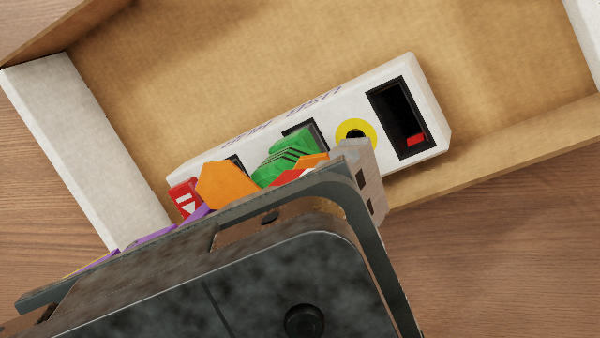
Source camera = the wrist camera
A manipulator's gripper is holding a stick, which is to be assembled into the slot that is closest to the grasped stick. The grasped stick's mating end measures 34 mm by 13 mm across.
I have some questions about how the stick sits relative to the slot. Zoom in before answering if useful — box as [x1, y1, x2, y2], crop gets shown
[280, 30, 510, 260]
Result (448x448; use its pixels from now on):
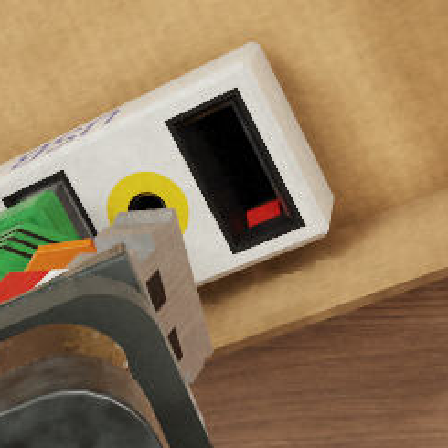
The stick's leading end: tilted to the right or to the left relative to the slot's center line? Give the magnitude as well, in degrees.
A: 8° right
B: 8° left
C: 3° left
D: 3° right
A
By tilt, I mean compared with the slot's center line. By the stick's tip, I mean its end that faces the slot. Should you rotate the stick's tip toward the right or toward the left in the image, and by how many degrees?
Toward the left, 8°
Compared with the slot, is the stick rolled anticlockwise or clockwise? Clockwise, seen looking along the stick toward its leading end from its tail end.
clockwise
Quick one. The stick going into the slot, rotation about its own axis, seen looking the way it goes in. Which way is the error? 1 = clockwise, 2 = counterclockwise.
1
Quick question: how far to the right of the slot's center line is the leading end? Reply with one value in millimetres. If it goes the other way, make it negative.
-3.7
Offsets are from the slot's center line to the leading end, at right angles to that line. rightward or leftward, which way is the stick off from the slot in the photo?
leftward
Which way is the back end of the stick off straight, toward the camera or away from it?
Away from the camera, by 11°.
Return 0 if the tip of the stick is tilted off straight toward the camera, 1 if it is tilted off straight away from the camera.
0
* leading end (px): [170, 278]
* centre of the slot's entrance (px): [235, 173]
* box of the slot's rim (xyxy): [173, 96, 296, 246]
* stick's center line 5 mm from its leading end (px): [161, 290]
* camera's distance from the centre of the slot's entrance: 30.4 cm
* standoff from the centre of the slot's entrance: 78.5 mm
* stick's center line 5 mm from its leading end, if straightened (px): [165, 288]
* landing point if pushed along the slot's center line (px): [222, 167]
